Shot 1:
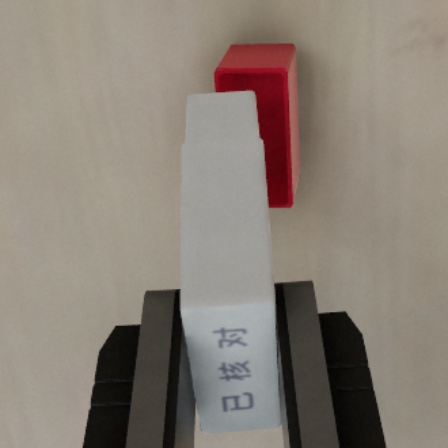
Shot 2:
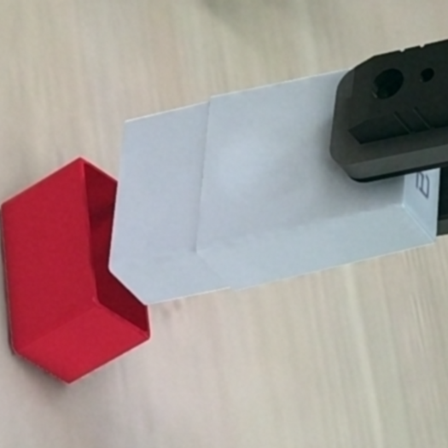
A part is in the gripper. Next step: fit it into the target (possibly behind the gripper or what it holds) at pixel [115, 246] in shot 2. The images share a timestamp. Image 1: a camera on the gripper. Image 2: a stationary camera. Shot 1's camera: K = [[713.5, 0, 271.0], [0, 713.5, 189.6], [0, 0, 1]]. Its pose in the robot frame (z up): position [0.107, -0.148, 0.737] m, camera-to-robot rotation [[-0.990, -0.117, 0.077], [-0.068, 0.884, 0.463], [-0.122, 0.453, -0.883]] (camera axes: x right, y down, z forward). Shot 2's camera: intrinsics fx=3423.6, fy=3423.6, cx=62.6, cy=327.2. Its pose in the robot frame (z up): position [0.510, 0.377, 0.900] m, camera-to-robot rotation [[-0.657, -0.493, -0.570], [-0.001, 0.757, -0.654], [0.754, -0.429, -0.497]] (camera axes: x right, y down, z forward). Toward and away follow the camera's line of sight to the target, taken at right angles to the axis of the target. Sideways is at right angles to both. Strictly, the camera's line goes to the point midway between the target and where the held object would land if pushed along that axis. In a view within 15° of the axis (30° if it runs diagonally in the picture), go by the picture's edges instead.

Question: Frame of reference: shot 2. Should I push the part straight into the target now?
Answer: No. Swing the part's tail end 15.8 degrees toward the top of the picture, pivoting on its leading end. Shift the part 3.8 mm toward the bottom of the picture and 3.6 mm away from the viewer. Then push it straight in.
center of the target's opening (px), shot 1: (254, 141)
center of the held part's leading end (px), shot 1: (226, 156)
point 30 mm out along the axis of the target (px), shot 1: (234, 198)
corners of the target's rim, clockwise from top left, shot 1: (217, 72), (283, 71), (289, 205), (228, 204)
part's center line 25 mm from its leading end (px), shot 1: (229, 227)
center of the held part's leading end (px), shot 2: (135, 212)
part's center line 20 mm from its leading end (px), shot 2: (225, 192)
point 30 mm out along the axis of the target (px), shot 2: (233, 178)
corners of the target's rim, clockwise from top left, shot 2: (82, 159), (132, 193), (148, 334), (96, 302)
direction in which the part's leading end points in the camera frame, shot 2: [-0.86, 0.17, 0.48]
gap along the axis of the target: 9.6 mm
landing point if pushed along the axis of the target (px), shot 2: (98, 234)
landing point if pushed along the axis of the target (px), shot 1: (233, 140)

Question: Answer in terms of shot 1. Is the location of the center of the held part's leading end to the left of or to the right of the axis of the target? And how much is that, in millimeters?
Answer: left, 4.9 mm

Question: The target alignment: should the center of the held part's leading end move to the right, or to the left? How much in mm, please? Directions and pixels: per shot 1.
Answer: right, 4.9 mm
